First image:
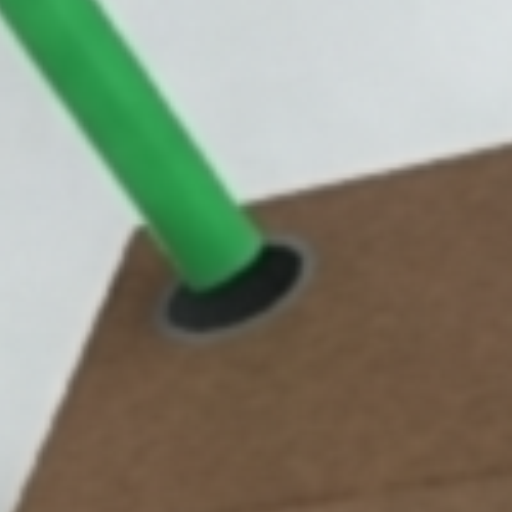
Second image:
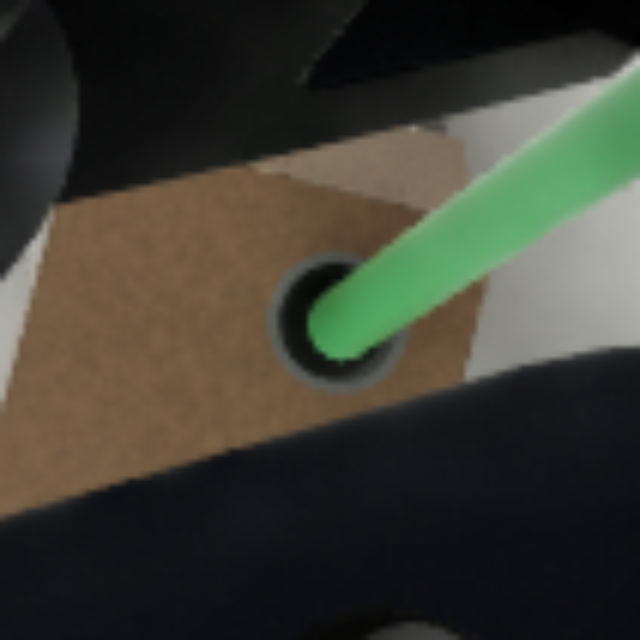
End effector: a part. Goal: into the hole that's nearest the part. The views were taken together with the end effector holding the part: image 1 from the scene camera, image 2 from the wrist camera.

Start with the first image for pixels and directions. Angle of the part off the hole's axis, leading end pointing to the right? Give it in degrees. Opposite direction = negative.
10

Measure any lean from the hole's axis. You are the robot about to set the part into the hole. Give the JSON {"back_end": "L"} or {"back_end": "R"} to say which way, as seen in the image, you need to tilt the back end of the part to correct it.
{"back_end": "R"}

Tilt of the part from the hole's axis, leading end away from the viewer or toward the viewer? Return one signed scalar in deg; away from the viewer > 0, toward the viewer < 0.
-12

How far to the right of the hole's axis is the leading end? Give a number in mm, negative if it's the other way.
0.3

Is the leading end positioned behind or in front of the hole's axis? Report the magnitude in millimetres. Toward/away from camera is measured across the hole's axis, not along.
0.0 mm

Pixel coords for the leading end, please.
x=226, y=264

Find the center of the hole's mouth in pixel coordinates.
x=233, y=287

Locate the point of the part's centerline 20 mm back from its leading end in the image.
x=106, y=88

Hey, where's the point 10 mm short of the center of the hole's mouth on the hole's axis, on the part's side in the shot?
x=195, y=199

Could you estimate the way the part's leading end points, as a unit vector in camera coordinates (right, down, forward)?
[0.57, 0.75, 0.32]

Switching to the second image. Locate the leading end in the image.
x=341, y=325

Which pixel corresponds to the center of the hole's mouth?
x=338, y=322

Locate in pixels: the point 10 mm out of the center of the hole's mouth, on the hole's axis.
x=347, y=326

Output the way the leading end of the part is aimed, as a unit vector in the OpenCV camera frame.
[-0.28, 0.22, 0.93]

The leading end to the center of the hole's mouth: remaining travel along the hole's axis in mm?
2.5 mm

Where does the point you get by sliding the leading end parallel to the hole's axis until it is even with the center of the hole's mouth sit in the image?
x=338, y=324

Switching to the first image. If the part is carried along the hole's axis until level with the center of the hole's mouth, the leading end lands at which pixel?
x=236, y=286
